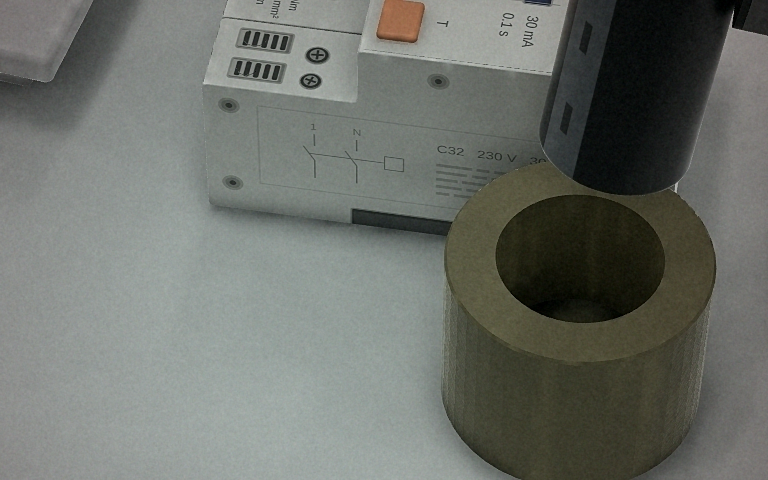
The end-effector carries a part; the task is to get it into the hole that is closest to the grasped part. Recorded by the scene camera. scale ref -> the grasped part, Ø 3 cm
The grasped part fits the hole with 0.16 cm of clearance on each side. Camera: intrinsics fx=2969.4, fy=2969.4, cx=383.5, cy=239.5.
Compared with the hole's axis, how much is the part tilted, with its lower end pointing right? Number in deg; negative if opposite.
-7

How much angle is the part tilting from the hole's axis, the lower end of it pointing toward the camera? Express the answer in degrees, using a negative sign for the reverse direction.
9

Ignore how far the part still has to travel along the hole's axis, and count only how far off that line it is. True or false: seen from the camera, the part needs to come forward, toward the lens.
True

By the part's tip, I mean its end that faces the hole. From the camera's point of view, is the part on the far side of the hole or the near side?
The far side
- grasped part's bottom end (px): [613, 148]
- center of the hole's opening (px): [580, 257]
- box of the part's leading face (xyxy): [538, 99, 689, 199]
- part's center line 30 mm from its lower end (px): [645, 25]
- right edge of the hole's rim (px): [665, 264]
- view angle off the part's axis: 52°
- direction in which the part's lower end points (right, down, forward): [-0.15, 0.75, 0.65]
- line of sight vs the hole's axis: 41°
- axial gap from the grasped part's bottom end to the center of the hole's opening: 20 mm
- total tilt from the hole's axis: 11°
